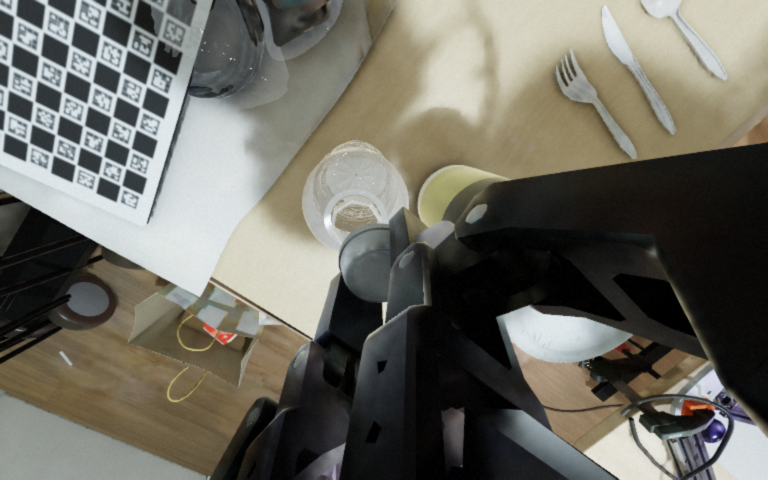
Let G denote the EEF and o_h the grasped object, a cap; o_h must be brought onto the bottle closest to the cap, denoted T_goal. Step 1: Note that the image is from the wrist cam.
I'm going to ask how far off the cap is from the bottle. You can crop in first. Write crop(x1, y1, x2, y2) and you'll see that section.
crop(310, 170, 450, 310)
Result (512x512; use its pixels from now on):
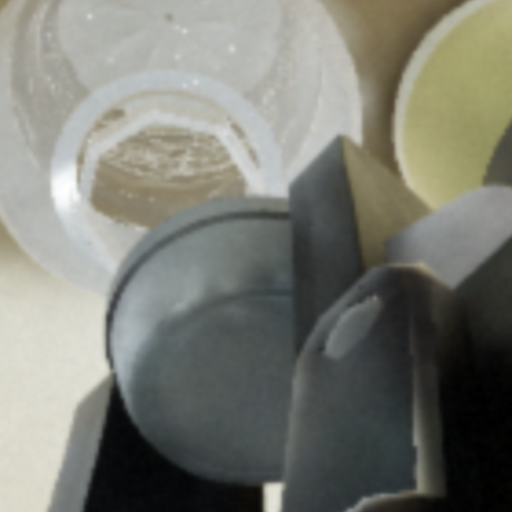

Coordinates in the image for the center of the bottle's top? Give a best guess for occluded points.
[169, 204]

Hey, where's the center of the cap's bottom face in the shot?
[250, 320]

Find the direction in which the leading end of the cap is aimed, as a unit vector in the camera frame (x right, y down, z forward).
[-0.11, -0.51, 0.85]

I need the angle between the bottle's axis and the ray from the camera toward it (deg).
17

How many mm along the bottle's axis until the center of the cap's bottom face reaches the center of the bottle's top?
30.9 mm

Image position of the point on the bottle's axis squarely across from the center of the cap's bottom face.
[168, 292]

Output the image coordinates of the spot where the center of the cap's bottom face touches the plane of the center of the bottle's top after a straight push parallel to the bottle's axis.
[234, 227]

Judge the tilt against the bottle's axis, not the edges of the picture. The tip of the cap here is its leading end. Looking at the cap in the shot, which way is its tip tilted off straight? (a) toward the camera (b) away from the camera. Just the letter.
a

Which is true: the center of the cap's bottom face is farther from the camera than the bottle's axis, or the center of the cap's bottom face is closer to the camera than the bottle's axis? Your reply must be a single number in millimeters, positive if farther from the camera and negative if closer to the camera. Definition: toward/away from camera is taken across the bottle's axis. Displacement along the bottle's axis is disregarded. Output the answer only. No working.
3.9

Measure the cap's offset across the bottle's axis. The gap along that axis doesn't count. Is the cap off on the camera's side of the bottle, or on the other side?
the other side

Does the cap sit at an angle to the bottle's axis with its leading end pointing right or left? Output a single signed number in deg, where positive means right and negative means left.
-1

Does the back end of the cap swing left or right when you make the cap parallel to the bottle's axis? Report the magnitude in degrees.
1° left

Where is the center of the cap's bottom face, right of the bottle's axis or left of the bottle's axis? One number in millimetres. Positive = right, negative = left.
8.1

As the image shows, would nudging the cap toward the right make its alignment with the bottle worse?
Yes
